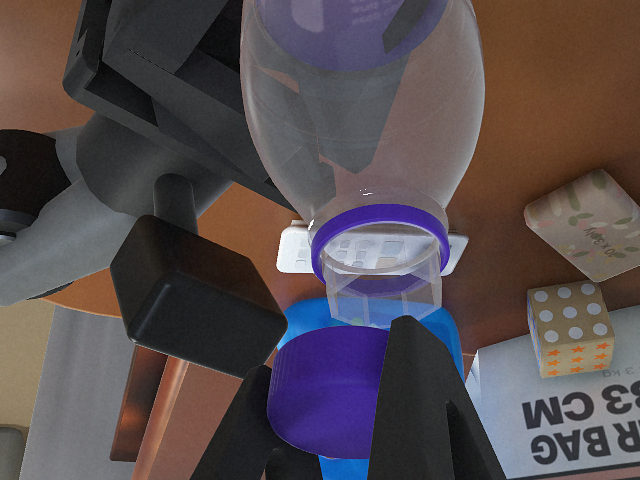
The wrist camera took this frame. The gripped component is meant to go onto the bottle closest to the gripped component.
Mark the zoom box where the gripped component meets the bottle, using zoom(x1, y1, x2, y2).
zoom(180, 180, 480, 480)
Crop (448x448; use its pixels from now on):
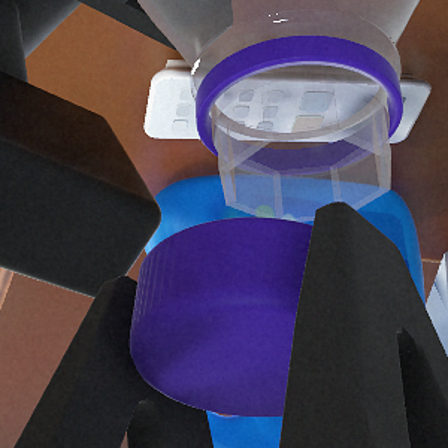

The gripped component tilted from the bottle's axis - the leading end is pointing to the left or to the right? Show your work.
Leading end at (257, 283)
10 mm back along its center line: (255, 357)
If it were straight, that would be at (262, 360)
The difference has a component of 6.3 px to the left
At about 8.43 px/mm, that's 6.3 / 8.43 = 0.7 mm
Its tail end leans asin(0.7 / 10) = 4° that way, so its leading end points to the right
So: right

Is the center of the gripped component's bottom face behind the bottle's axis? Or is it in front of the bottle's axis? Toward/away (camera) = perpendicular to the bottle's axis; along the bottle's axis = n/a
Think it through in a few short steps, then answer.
Leading end at (257, 283), bottle at (306, 180)
Gap along the axis ≈ 16.2 mm
Pushed straight on, it lands at (249, 172)
Its miss has a component of 12.8 px toward the viewer
Scale that way ≈ 3.89 px/mm
Offset = 12.8 / 3.89 = 3.3 mm
So: in front

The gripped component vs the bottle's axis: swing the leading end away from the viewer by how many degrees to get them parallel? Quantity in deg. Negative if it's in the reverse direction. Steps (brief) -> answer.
If it were straight, the gripped component would be seen about 64° from end-on
It's seen about 59° from end-on
Its tail end leans 64 - 59 = 5° toward the viewer, so its leading end points away from the viewer
So: -5

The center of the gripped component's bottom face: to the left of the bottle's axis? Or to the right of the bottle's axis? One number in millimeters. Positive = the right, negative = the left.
-7.5

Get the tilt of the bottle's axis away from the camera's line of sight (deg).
59°

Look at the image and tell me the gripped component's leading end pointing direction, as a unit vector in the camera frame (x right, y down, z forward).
[0.04, -0.75, 0.66]

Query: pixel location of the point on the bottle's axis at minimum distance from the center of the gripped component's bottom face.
(318, 290)
